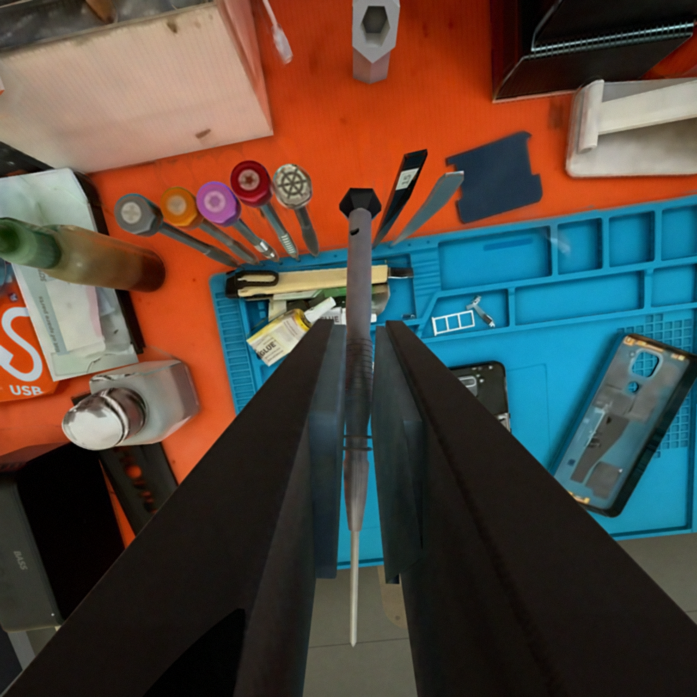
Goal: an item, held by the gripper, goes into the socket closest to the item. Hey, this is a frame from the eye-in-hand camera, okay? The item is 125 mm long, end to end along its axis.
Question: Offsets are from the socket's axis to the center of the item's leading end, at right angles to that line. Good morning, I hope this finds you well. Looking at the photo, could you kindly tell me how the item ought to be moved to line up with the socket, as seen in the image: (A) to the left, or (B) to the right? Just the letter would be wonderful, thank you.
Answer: B
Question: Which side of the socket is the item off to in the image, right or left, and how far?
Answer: Left, 7 mm
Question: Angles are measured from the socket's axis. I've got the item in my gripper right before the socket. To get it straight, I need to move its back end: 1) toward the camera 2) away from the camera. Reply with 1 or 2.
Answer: 1
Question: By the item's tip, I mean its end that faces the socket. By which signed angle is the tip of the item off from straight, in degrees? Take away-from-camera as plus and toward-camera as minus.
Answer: -5°
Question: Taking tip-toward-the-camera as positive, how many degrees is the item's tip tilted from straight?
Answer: 5 degrees
